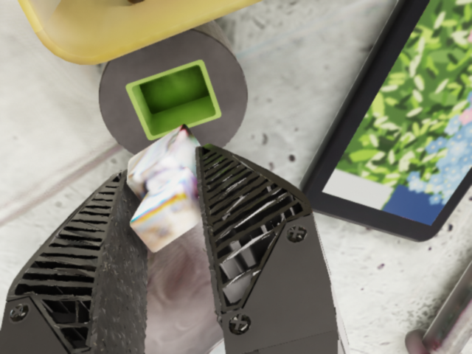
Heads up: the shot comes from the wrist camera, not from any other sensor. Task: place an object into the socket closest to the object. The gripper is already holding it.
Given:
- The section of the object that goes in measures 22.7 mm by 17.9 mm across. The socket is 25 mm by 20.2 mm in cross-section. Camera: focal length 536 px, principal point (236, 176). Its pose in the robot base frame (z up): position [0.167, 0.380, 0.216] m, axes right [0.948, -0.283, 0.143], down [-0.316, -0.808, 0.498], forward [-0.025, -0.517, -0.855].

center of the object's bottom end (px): (171, 161)
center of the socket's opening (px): (174, 101)
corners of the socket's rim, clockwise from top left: (130, 87), (199, 63), (216, 114), (151, 136)
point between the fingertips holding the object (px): (168, 164)
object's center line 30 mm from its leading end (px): (177, 199)
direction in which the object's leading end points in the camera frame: [-0.16, -0.38, 0.91]
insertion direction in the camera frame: [-0.14, -0.50, 0.86]
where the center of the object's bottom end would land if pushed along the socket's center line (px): (169, 133)
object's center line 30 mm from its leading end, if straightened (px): (176, 211)
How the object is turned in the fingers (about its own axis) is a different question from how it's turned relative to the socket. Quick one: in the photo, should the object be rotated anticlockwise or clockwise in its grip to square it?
It should be rotated clockwise in its grip.
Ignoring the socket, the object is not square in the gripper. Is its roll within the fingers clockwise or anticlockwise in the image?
Anticlockwise
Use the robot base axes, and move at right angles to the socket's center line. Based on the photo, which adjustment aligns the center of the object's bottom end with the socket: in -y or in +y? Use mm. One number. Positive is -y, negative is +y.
-11.0
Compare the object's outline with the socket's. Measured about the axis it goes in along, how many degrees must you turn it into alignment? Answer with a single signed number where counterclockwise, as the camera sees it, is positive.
-14 degrees
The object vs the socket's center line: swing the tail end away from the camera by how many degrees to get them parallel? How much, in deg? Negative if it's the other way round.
7
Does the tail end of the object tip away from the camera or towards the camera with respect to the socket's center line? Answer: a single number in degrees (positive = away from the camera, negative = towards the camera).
-7
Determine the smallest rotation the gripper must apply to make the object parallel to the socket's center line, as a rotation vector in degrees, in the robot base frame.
[7, -3, 0]
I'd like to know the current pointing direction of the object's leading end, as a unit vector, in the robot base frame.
[-0.06, -0.12, -0.99]
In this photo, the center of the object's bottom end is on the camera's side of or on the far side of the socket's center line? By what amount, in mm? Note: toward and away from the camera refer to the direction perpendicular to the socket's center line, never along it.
far side, 12.2 mm
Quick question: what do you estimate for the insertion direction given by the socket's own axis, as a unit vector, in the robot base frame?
[0.00, 0.00, -1.00]
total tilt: 7°
